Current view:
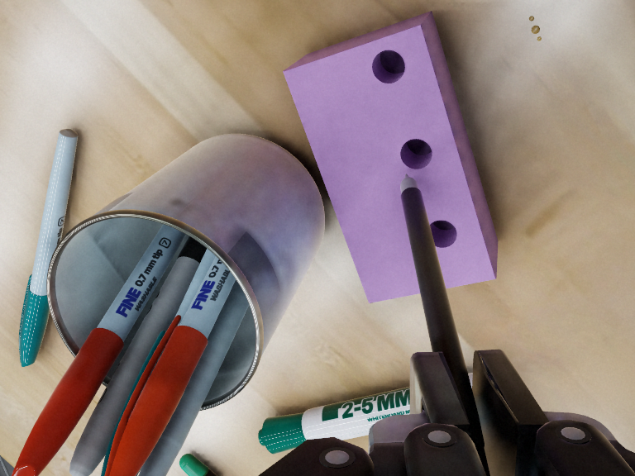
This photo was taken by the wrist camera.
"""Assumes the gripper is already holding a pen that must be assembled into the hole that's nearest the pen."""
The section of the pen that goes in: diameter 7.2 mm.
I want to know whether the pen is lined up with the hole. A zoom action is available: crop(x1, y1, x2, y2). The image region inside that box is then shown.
crop(340, 120, 470, 250)
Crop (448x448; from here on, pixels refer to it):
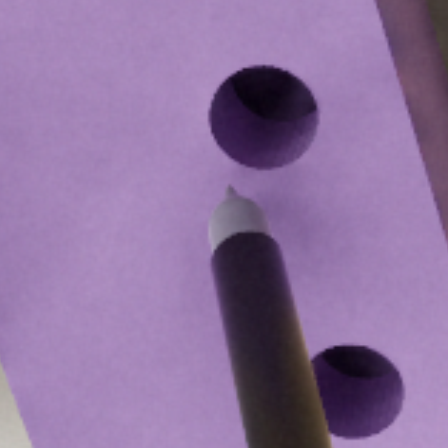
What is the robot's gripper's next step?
Swing the pen's back end 17° left and 4° to the near side, pivoting on its leading end. Shift the pen 8.1 mm to the near side. Then push it straight in.
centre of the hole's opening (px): (263, 117)
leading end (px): (229, 187)
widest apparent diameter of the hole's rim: 110 px
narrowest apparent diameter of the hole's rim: 103 px
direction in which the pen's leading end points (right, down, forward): [-0.01, -0.57, 0.82]
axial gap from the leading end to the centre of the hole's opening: 0.7 mm
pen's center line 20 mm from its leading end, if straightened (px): (200, 258)
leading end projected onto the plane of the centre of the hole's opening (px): (230, 185)
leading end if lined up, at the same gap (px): (262, 120)
